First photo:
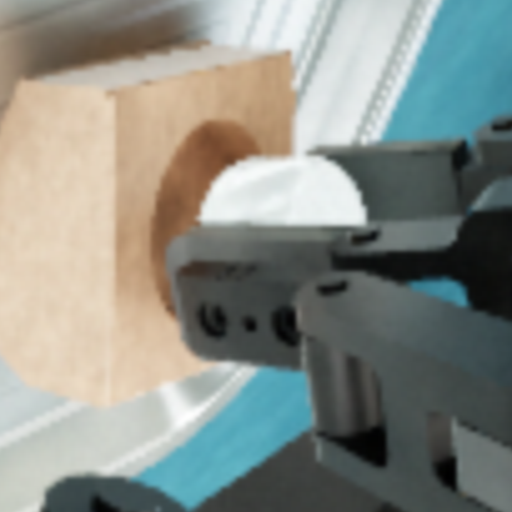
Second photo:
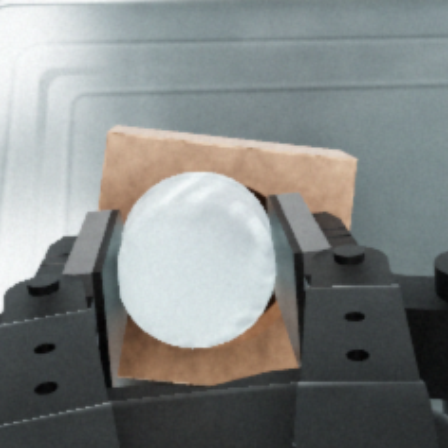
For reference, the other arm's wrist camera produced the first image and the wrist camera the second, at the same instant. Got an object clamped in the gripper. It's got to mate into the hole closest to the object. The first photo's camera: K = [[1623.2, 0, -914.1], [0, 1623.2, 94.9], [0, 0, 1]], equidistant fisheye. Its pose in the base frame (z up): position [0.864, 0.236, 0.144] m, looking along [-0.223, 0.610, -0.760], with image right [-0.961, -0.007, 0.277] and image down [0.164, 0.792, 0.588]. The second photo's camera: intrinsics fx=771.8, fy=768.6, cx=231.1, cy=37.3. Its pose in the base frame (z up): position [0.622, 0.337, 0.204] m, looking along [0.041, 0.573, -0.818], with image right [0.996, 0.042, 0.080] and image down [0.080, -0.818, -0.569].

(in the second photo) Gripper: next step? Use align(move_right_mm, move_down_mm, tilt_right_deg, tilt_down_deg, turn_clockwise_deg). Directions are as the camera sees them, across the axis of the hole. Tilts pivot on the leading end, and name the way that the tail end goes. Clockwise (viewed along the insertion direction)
align(4.2, 5.7, -2, -8, 0)
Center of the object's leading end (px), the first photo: (249, 252)
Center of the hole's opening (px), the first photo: (213, 223)
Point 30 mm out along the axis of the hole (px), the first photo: (349, 248)
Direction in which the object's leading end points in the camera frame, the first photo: [-0.18, 0.06, 0.98]
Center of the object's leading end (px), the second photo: (197, 243)
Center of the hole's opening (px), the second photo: (215, 263)
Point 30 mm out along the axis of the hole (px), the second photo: (219, 304)
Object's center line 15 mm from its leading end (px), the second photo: (199, 270)
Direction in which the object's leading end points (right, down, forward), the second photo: [-0.07, -0.10, 0.99]
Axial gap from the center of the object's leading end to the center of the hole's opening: 5.1 mm
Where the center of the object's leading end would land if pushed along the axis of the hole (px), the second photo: (197, 238)
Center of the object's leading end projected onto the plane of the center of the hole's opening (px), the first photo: (227, 248)
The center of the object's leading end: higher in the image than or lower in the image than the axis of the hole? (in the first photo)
Lower
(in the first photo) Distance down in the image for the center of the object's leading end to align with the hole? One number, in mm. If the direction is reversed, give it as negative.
-3.6
